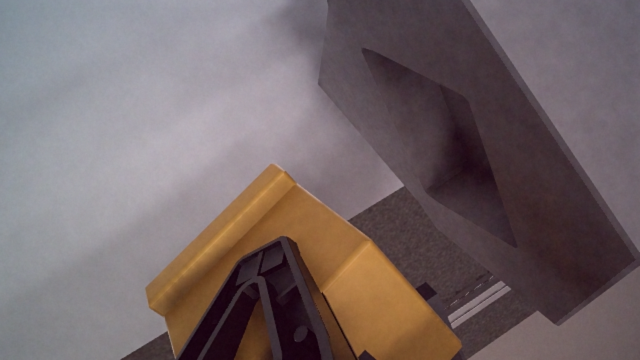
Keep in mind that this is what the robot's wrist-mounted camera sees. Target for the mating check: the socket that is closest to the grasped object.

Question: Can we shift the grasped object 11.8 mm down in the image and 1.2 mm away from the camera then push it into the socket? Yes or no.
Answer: No. That move goes the wrong way. Tilt the grasped object's tail end 12° up in the image, pivoting on its leading end. Move the grasped object 11.8 mm up in the image and 1.2 mm away from the camera. Then guide it straight in.
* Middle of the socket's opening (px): (437, 150)
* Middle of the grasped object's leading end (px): (369, 253)
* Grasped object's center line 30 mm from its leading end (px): (284, 343)
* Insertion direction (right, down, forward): [0.83, -0.55, 0.09]
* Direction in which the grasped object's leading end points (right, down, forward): [0.70, -0.71, 0.12]
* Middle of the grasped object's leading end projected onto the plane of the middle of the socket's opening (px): (466, 186)
